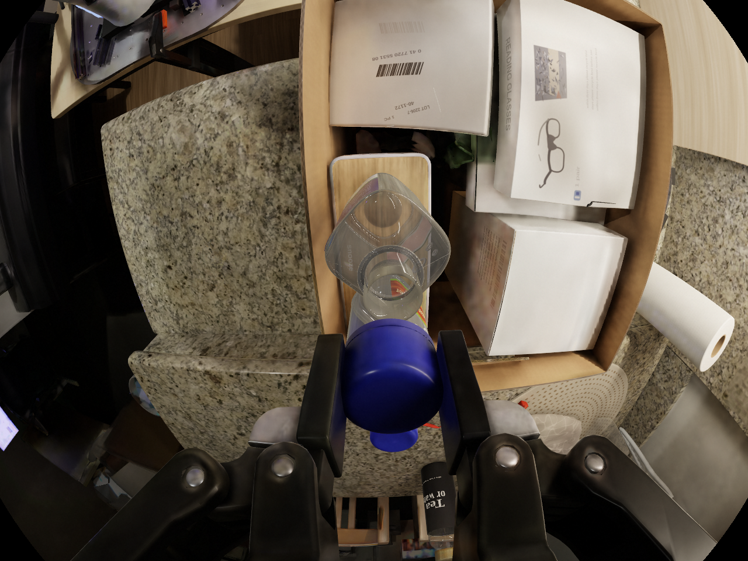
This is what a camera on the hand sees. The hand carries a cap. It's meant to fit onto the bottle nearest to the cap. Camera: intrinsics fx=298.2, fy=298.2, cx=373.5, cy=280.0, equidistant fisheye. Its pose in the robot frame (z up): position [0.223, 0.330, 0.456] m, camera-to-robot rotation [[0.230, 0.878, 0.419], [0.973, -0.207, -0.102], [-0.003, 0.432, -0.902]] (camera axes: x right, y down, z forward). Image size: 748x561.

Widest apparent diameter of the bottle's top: 61 px
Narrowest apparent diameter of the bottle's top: 52 px

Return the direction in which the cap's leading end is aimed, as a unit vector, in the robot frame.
[0.03, 0.01, -1.00]
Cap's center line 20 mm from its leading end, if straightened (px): [392, 402]

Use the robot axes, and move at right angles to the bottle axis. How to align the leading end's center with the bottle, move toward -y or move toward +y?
+y

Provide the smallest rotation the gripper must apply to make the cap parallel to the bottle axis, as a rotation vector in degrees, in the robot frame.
[-1, 2, 0]
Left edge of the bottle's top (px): [362, 300]
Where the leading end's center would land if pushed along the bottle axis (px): [386, 306]
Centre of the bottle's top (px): [393, 298]

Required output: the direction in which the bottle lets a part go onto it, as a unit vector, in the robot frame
[0.00, 0.00, -1.00]
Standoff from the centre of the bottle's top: 33 mm
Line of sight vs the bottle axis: 29°

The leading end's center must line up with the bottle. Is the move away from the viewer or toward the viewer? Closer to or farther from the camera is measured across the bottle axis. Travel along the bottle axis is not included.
Toward

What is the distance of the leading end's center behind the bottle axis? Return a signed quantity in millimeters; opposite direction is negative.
4
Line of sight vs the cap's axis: 39°
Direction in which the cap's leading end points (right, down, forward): [0.02, -0.41, 0.91]
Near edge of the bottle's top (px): [390, 270]
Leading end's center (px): [389, 357]
